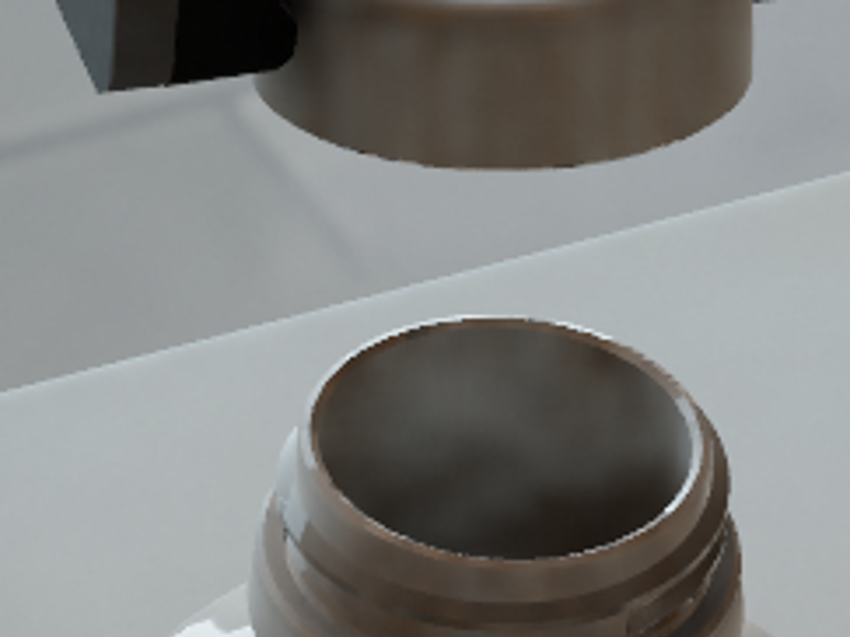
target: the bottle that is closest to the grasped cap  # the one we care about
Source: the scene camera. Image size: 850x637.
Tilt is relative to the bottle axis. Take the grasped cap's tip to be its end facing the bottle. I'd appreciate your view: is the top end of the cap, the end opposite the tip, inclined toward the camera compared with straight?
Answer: No
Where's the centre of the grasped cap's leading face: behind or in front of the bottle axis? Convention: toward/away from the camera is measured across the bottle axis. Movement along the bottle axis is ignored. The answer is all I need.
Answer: Behind
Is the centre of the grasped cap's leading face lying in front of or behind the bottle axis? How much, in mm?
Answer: 6.2 mm behind
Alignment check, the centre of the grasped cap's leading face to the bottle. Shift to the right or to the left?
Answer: Right
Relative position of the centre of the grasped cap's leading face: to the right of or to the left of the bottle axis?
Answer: Left
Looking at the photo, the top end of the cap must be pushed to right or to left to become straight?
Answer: right
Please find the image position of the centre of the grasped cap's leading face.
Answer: (502, 72)
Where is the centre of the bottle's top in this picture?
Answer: (505, 436)
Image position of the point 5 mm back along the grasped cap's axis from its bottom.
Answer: (501, 11)
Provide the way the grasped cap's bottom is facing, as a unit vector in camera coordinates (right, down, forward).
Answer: [-0.02, 0.87, 0.50]
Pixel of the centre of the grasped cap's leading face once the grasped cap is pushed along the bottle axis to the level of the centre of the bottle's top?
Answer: (483, 387)
